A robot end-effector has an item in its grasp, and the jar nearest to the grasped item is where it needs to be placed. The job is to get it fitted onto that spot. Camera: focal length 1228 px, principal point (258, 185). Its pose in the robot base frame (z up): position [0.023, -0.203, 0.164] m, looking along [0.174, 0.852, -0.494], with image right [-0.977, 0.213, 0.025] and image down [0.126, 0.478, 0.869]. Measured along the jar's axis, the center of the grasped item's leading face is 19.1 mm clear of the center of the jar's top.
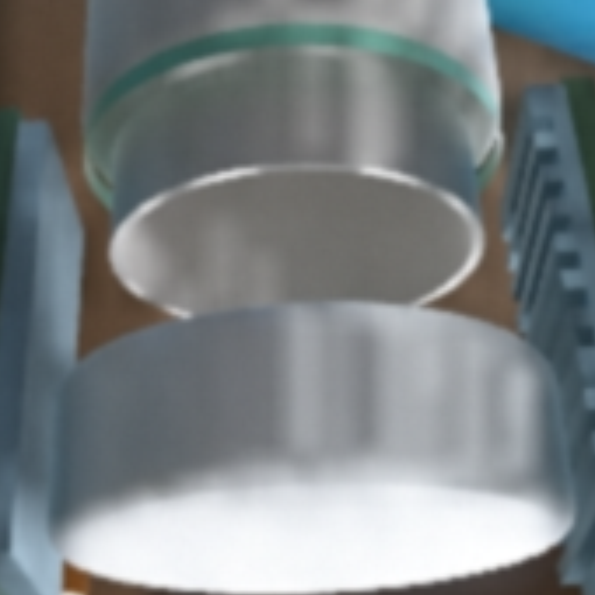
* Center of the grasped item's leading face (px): (303, 393)
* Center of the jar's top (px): (296, 257)
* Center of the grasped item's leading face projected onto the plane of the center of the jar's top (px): (296, 227)
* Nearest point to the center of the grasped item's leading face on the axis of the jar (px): (303, 417)

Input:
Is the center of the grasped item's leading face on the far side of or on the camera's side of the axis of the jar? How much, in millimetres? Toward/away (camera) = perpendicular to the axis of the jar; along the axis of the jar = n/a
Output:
7.5 mm to the camera's side

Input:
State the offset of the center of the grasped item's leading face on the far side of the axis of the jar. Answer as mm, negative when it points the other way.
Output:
-7.5

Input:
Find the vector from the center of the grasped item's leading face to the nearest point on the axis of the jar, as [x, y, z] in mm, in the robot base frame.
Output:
[1.4, 7.4, 0.0]

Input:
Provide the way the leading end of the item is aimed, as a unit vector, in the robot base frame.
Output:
[0.00, -0.02, -1.00]

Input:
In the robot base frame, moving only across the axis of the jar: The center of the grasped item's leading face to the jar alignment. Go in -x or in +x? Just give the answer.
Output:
+x

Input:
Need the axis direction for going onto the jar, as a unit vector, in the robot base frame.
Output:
[0.00, 0.00, -1.00]

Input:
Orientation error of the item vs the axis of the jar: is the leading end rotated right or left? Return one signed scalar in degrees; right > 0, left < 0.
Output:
0

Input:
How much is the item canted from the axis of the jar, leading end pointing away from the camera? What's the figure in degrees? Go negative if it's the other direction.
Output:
-1
